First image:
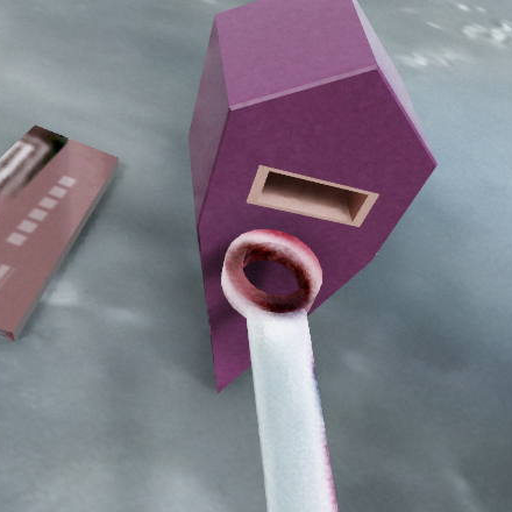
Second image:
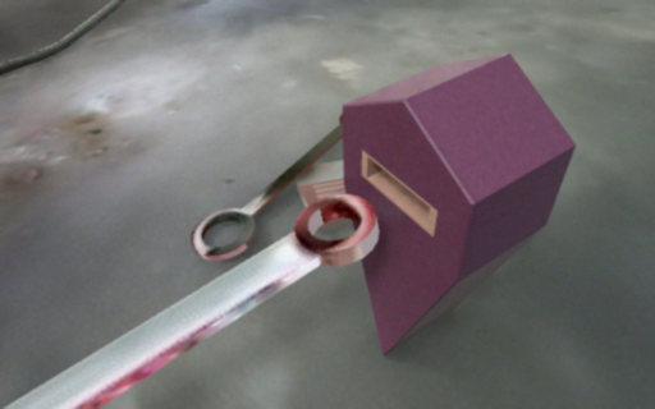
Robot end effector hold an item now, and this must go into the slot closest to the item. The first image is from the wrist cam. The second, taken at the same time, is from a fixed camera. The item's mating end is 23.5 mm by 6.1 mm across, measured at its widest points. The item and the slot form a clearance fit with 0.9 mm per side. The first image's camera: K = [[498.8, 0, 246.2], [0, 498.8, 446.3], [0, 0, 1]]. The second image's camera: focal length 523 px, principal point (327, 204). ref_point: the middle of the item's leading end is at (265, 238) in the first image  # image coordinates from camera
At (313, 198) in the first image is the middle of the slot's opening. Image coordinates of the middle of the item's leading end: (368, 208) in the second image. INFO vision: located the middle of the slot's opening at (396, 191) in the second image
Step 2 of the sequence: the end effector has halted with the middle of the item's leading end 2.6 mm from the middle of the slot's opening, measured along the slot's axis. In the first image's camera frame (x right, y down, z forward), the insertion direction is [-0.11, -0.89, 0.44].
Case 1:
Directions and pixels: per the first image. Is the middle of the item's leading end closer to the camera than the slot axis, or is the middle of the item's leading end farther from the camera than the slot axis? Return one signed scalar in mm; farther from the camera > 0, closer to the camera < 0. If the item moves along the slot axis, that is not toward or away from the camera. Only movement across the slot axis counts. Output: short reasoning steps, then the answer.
The first image: leading end at (265, 238), slot at (313, 198)
The second image: leading end at (368, 208), slot at (396, 191)
Let g be the gap along the axis, d the offset away from the first image's camera, and s the offset to the right in the first image
s ≈ -13.0 mm
In the first image it looks 4.9 mm out along the axis: 0.64 g + 0.77 d + 0.06 s = 4.9
In the second image it looks 0.7 mm across the axis (down is positive): 0.95 d + 0.33 s = 0.7
Solving: g = 2.6 mm, d = 5.3 mm
Final answer: 5.3
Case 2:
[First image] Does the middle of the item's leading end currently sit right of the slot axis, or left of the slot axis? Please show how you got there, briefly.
Leading end at (265, 238), slot at (313, 198)
Gap along the axis ≈ 2.6 mm
Pushed straight in, it lands at (264, 230)
Its miss has a component of 54.5 px left
Scale that way ≈ 4.2 px/mm
Offset = 54.5 / 4.2 = 13.0 mm
Final answer: Left
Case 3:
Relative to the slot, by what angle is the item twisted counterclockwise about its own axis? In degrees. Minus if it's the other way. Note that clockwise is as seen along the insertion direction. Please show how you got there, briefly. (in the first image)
Across its leading end, its midline runs from (244, 236) to (287, 239)
Matched to the slot, that would run from (245, 234) to (286, 242)
So it's rolled about 8° counterclockwise
Final answer: 8
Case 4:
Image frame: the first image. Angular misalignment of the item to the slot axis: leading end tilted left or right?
Right
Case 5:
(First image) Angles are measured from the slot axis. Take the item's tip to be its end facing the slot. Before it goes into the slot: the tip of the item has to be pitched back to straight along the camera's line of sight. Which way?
Away from the lens
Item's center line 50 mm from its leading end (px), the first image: (292, 423)
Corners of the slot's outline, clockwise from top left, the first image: (269, 170), (368, 194), (352, 222), (257, 201)
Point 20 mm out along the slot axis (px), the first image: (328, 260)
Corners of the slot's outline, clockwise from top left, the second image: (367, 156), (430, 207), (427, 229), (367, 177)
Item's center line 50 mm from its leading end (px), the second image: (218, 303)
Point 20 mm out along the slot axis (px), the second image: (335, 223)
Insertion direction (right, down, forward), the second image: [0.82, -0.41, 0.39]
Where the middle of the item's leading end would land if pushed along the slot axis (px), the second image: (375, 204)
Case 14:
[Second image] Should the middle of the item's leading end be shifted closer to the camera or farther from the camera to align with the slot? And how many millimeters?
Closer, 14.0 mm
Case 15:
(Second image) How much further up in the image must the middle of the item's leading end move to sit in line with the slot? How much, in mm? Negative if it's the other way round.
0.6
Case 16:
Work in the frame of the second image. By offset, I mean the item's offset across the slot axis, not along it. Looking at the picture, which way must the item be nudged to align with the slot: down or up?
Up
